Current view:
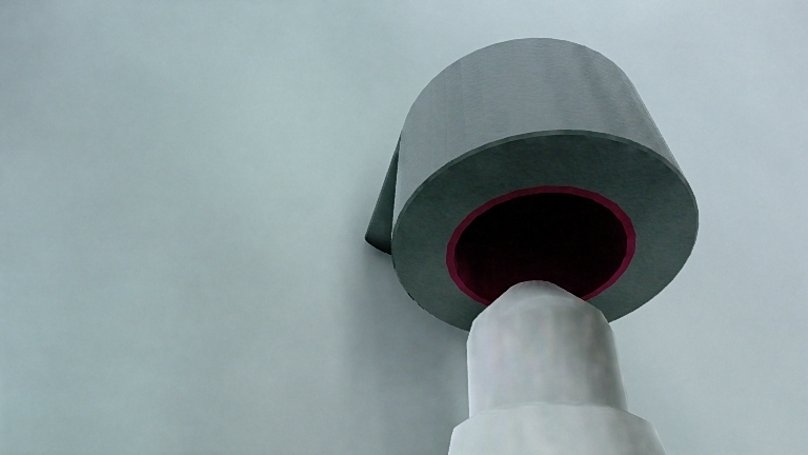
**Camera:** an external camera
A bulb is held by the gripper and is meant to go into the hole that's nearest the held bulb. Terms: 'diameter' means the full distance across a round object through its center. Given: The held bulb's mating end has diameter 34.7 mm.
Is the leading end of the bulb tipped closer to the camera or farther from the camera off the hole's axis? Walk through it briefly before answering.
Leading end at [532, 292]
20 mm back along its center line: [545, 397]
If it were straight, that would be at [549, 388]
The difference has a component of 11.3 px farther from the camera
At about 2.95 px/mm, that's 11.3 / 2.95 = 3.8 mm
Its back end leans asin(3.8 / 20) = 11° that way, so its leading end points closer to the camera
So: Closer
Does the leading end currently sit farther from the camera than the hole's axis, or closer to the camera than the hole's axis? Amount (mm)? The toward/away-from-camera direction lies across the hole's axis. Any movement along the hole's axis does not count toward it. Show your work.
Leading end at [532, 292], hole at [538, 257]
Gap along the axis ≈ 11.4 mm
Pushed straight in, it lands at [525, 249]
Its miss has a component of 9.2 px closer to the camera
Scale that way ≈ 3.21 px/mm
Offset = 9.2 / 3.21 = 2.9 mm
So: Closer, 2.9 mm
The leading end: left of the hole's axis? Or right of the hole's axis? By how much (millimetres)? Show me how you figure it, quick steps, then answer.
Leading end at [532, 292], hole at [538, 257]
Gap along the axis ≈ 11.4 mm
Pushed straight in, it lands at [525, 249]
Its miss has a component of 11.3 px left
Scale that way ≈ 4.89 px/mm
Offset = 11.3 / 4.89 = 2.3 mm
So: Left, 2.3 mm
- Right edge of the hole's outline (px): [627, 242]
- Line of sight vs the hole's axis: 48 deg
